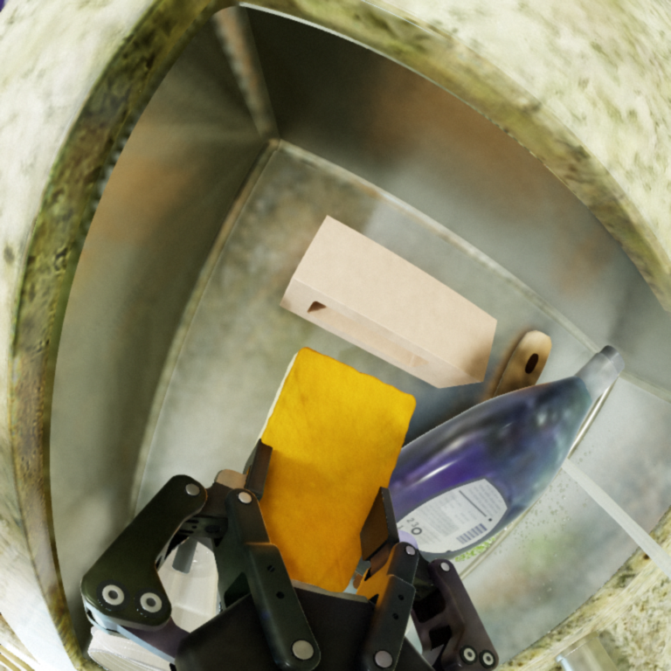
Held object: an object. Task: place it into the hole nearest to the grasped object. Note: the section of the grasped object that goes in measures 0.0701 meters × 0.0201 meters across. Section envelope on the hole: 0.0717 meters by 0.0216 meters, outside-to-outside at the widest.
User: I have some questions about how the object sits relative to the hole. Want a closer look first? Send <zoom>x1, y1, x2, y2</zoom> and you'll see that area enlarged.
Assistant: <zoom>130, 170, 540, 580</zoom>
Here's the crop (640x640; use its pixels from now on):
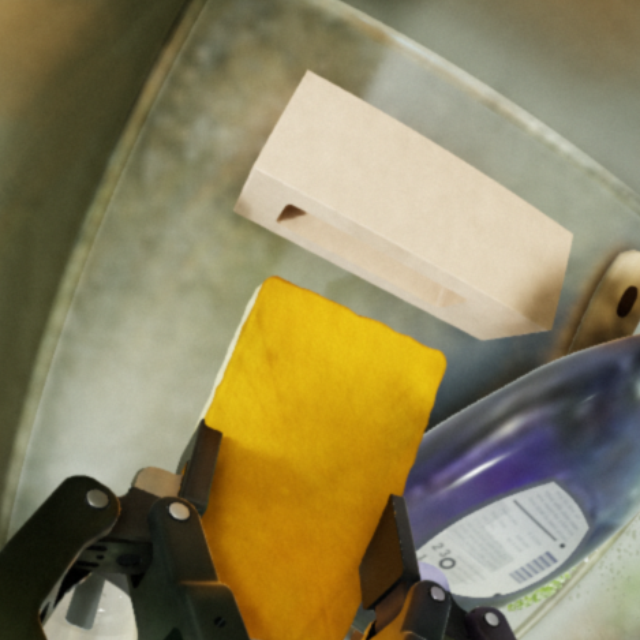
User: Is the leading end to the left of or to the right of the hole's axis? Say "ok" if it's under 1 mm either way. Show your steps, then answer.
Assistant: Leading end at [356, 317], hole at [371, 260]
Gap along the axis ≈ 20.5 mm
Pushed straight in, it lands at [377, 265]
Its miss has a component of 7.0 px right
Scale that way ≈ 2.85 px/mm
Offset = 7.0 / 2.85 = 2.5 mm
Answer: right
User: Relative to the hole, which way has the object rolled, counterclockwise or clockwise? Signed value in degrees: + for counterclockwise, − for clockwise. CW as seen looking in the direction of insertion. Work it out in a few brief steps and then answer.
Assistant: Across its leading end, its midline runs from [268, 275] to [434, 354]
Matched to the hole, that would run from [268, 276] to [435, 354]
So it's rolled about 2° clockwise
Answer: -2
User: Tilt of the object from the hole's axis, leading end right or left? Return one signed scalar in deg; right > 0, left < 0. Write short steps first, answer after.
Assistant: Leading end at [356, 317]
50 mm back along its center line: [303, 456]
If it were straight, that would be at [298, 455]
The difference has a component of 4.9 px right
At about 3.1 px/mm, that's 4.9 / 3.1 = 1.6 mm
Its back end leans asin(1.6 / 50) = 2° that way, so its leading end points left
Answer: -2
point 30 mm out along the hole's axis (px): [339, 339]
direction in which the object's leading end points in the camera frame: [0.35, -0.87, 0.34]
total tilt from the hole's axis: 2°
